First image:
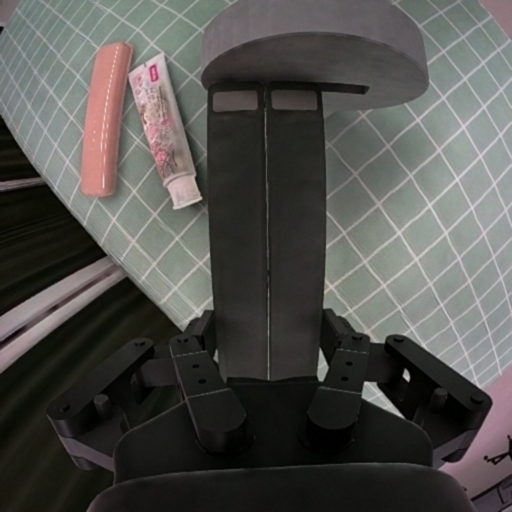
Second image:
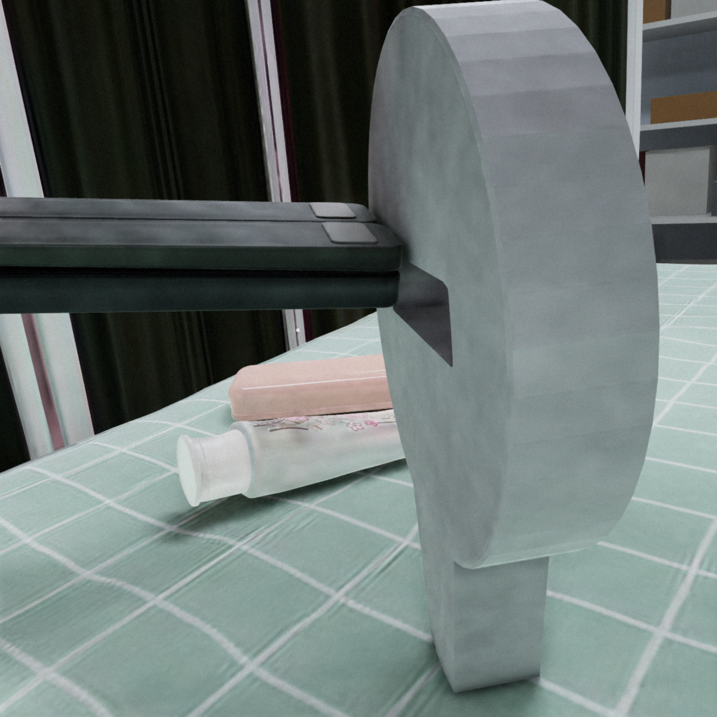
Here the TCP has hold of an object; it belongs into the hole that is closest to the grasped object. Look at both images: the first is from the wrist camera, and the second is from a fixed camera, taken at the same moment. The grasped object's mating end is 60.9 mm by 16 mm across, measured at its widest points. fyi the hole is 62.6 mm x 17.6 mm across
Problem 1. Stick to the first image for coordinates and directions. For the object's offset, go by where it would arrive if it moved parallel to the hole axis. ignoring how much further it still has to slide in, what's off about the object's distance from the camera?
it's too close

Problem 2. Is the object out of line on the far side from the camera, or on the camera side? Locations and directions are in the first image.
On the camera side, 9.3 mm.

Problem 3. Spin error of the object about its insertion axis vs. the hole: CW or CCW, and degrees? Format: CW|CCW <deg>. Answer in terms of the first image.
CW 7.5

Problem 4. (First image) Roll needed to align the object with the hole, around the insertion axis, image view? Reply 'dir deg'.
ccw 7.5

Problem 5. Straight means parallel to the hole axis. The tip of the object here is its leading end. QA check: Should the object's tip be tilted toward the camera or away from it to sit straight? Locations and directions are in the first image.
The tip should be tilted 6.8° toward the camera.

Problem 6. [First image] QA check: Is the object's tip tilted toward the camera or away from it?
The tip is tilted 6.8° away from the camera.

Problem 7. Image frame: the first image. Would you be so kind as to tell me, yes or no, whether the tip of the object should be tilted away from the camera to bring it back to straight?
No

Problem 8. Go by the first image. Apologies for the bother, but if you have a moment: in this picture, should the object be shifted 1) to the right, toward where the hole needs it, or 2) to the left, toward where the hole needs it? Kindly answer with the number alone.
1

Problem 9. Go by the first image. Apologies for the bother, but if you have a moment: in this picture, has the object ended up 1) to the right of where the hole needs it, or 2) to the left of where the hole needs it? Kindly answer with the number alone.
2
